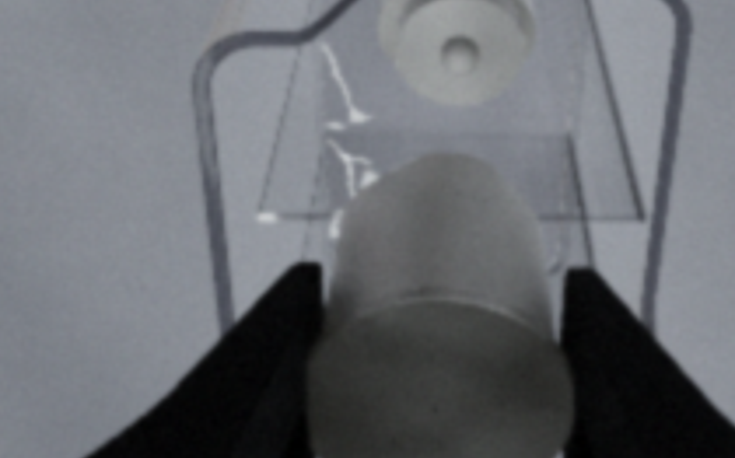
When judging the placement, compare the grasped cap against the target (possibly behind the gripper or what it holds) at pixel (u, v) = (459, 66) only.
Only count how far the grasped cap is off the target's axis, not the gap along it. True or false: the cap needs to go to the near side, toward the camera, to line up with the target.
True
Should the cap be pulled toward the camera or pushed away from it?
pulled
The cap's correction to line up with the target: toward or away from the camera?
Toward
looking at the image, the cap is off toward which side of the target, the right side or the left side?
the left side
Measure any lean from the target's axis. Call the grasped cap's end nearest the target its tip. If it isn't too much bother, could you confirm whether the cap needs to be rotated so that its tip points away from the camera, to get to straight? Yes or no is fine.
No
